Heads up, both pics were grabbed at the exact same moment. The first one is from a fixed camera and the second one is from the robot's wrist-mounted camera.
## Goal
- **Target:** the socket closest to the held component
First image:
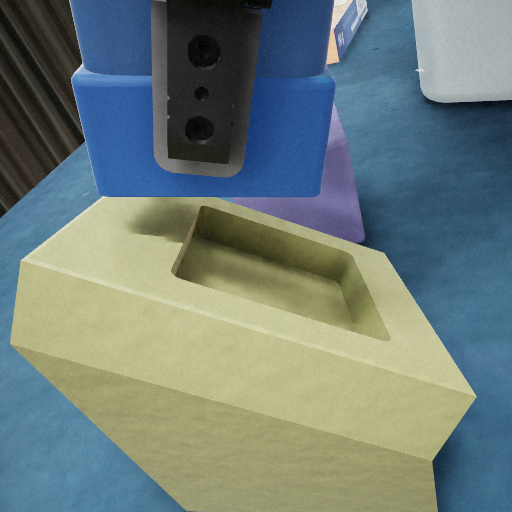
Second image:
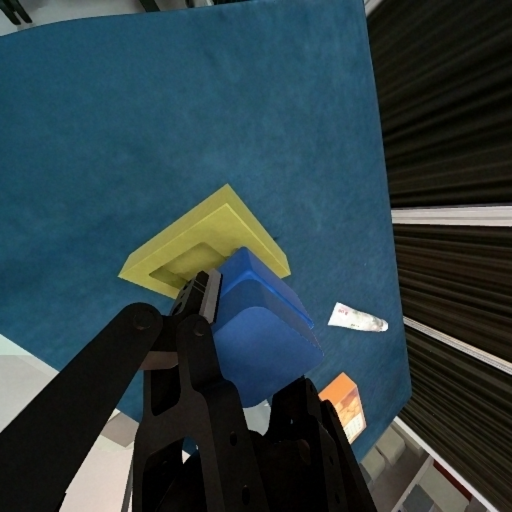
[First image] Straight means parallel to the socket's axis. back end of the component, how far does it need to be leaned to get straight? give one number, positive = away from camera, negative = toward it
+18°
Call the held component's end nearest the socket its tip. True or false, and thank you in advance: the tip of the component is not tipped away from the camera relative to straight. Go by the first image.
False
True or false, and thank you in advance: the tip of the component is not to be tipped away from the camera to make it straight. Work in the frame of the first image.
True
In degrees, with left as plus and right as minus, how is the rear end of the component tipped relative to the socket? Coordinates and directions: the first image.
+15°
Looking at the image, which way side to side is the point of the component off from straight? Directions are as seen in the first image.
Right
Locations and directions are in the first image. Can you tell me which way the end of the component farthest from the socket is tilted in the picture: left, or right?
Left
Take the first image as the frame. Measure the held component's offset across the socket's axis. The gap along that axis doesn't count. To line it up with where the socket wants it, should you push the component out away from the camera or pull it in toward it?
Pull in
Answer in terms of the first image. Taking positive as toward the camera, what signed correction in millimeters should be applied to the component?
+9.8 mm
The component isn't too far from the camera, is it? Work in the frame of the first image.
Yes, it is.
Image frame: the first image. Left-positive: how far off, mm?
34.2 mm
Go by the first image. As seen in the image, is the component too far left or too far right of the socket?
Too far left
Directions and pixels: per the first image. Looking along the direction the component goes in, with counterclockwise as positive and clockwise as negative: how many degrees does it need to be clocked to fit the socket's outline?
-7°
